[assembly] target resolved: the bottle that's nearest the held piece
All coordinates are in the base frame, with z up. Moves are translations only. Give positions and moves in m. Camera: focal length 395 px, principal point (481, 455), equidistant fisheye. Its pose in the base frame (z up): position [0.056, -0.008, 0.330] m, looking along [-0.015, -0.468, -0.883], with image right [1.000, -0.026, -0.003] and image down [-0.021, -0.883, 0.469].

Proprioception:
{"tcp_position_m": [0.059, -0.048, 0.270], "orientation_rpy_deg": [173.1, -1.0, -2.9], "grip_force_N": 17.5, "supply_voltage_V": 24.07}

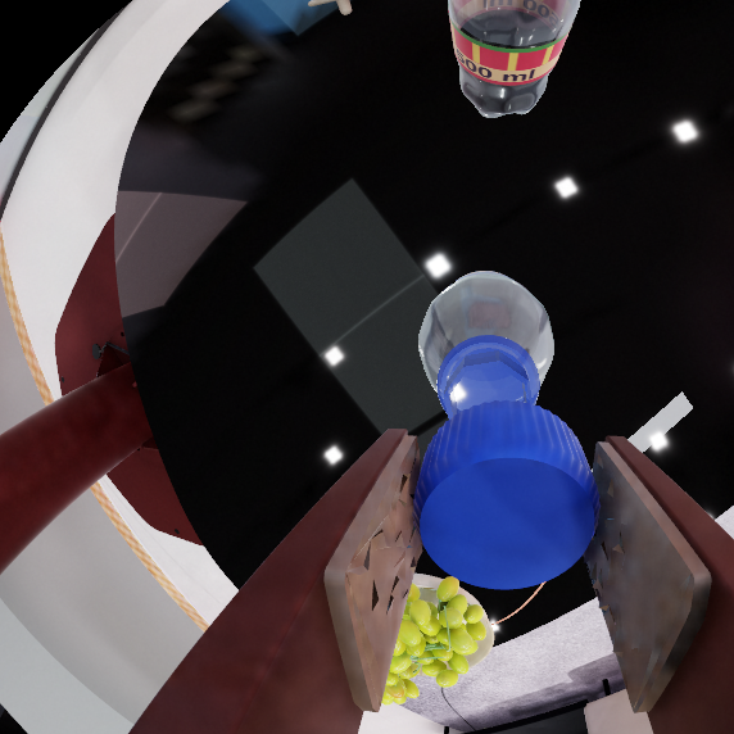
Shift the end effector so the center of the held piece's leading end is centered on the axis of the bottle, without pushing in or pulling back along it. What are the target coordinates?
[0.057, -0.048, 0.270]
